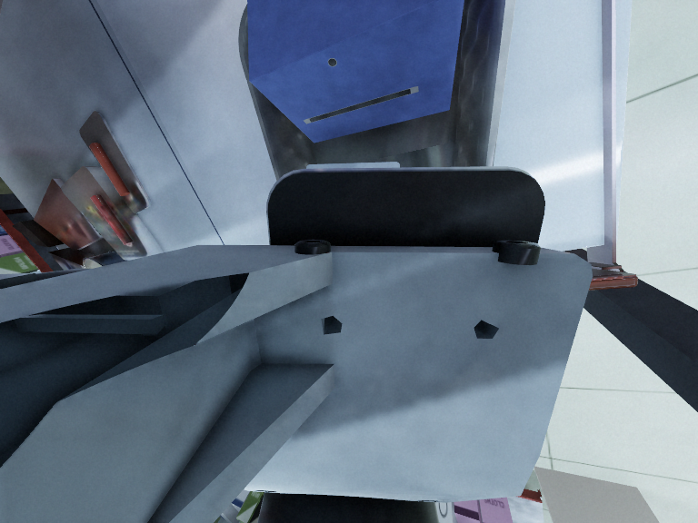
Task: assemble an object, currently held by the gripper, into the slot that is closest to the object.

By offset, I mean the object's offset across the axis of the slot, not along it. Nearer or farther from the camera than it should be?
farther
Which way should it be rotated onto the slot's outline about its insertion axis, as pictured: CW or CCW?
CCW
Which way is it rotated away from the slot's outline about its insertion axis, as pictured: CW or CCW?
CW
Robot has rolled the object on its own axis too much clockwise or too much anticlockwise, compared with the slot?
clockwise
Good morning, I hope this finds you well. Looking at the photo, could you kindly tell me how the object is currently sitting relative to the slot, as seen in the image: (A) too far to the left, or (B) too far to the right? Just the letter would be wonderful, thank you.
A
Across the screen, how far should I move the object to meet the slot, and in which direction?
2 mm to the right
